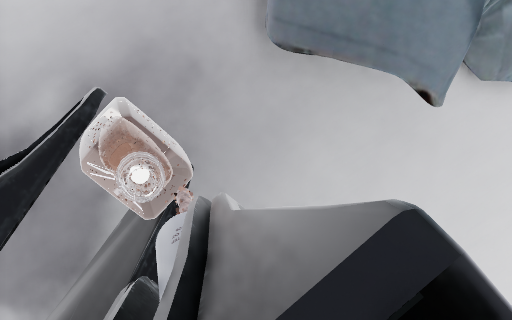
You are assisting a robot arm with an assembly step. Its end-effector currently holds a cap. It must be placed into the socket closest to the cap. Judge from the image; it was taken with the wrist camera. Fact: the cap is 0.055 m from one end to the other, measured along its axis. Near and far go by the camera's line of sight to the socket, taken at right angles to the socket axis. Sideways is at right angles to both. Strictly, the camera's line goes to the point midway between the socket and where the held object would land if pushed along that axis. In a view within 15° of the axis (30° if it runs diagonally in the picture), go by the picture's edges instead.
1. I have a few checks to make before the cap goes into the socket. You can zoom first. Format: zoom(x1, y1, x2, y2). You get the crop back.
zoom(120, 100, 270, 250)
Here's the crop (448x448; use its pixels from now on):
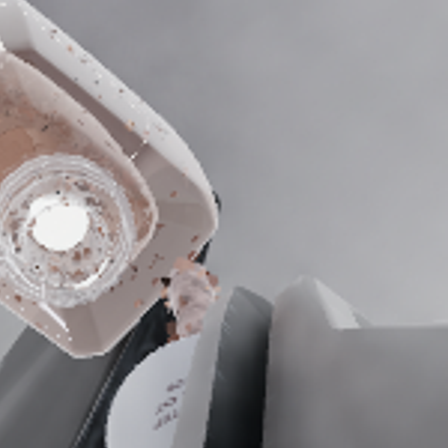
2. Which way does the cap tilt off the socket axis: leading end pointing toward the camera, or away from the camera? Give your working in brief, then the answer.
Leading end at (186, 273)
10 mm back along its center line: (196, 328)
If it were straight, that would be at (208, 312)
The difference has a component of 9.1 px away from the camera
At about 12.54 px/mm, that's 9.1 / 12.54 = 0.7 mm
Its back end leans asin(0.7 / 10) = 4° that way, so its leading end points toward the camera
Final answer: Toward
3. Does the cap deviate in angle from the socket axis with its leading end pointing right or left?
Right
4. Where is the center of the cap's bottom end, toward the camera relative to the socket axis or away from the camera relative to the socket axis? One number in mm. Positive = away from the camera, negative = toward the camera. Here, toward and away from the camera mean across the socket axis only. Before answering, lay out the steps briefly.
Leading end at (186, 273), socket at (66, 243)
Gap along the axis ≈ 7.2 mm
Pushed straight in, it lands at (171, 248)
Its miss has a component of 49.0 px away from the camera
Scale that way ≈ 11.53 px/mm
Offset = 49.0 / 11.53 = 4.2 mm
Final answer: 4.2
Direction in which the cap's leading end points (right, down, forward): [-0.19, -0.36, 0.92]
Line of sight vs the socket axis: 17°
